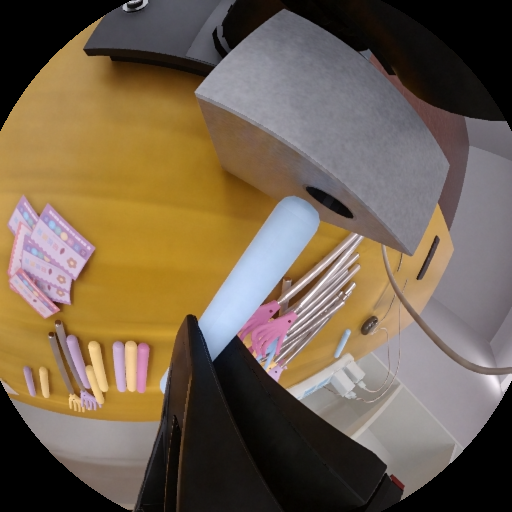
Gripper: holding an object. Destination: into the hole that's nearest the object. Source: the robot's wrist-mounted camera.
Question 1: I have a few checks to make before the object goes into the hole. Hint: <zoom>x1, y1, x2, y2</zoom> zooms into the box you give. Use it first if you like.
<zoom>140, 60, 390, 310</zoom>
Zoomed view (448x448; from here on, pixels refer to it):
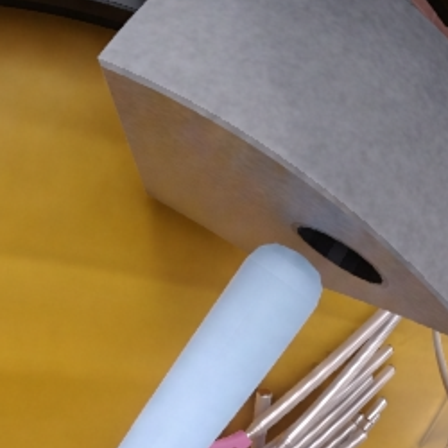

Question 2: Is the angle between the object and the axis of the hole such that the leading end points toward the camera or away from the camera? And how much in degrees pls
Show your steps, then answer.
Leading end at (300, 255)
30 mm back along its center line: (194, 402)
If it were straight, that would be at (202, 410)
The difference has a component of 1.5 px away from the camera
At about 2.07 px/mm, that's 1.5 / 2.07 = 0.7 mm
Its back end leans asin(0.7 / 30) = 1° that way, so its leading end points toward the camera
Answer: 1 degree toward

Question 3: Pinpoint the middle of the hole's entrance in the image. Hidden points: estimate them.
(339, 255)

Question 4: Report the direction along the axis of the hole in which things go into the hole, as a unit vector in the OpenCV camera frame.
[0.51, -0.83, -0.21]

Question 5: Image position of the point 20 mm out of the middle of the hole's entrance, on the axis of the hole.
(274, 359)

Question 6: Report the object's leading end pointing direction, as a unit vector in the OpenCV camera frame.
[0.56, -0.79, -0.24]

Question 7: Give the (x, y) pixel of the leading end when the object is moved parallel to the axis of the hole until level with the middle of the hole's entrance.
(311, 236)

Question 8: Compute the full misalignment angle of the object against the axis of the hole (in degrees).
4
